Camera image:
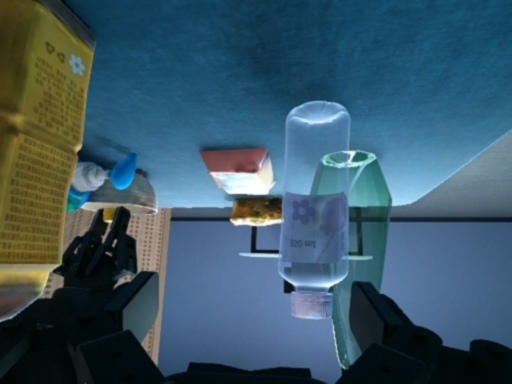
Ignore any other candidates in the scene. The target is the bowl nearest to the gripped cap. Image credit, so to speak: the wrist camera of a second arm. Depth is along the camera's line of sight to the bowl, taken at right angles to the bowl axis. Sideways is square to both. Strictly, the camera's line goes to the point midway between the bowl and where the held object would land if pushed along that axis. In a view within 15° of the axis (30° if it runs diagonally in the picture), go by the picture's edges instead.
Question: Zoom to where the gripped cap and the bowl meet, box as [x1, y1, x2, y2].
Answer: [20, 140, 190, 310]
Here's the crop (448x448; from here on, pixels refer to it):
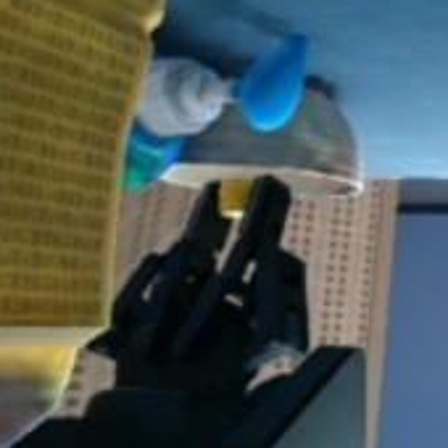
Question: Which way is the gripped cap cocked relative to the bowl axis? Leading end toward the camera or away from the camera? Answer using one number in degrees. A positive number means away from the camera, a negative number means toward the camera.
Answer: 3
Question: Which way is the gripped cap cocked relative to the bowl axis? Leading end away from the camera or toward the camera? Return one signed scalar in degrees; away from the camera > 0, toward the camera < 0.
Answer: 3
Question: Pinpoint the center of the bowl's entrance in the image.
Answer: (259, 182)
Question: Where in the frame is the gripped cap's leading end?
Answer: (251, 182)
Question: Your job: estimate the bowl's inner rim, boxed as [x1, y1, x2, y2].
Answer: [152, 164, 358, 197]
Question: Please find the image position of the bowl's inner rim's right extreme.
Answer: (358, 191)
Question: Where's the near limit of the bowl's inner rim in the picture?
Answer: (262, 167)
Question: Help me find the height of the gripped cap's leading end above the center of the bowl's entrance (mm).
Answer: 1.4
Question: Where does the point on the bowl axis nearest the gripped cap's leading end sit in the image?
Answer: (259, 185)
